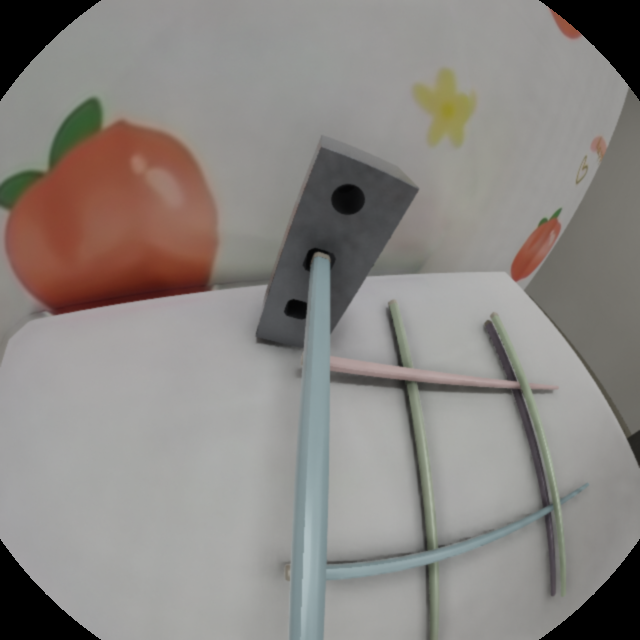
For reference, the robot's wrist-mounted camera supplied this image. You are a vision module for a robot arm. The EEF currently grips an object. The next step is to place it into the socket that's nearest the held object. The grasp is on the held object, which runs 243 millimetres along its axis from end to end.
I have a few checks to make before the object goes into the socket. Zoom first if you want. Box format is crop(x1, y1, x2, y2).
crop(270, 210, 370, 310)
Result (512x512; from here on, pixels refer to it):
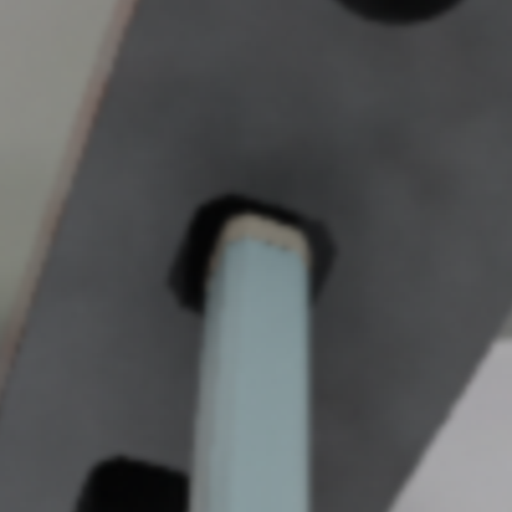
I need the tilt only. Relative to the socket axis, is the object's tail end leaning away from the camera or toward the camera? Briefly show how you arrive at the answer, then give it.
If it were straight, the object would be seen about 33° from end-on
It's seen about 31° from end-on
Its tail end leans 33 - 31 = 2° toward the camera, so its leading end points away from the camera
Final answer: Toward
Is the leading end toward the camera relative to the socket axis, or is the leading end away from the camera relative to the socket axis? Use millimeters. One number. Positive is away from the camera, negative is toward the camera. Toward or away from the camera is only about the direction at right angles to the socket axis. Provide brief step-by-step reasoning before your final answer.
Leading end at [258, 250], socket at [251, 266]
Gap along the axis ≈ 4.8 mm
Pushed straight in, it lands at [259, 218]
Its miss has a component of 47.8 px toward the camera
Scale that way ≈ 9.98 px/mm
Offset = 47.8 / 9.98 = 4.8 mm
Final answer: -4.8
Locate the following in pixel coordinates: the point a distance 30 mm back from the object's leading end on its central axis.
[248, 497]
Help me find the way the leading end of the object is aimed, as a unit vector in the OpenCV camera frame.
[0.02, -0.69, 0.72]
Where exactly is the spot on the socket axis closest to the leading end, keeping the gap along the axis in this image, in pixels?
[250, 298]
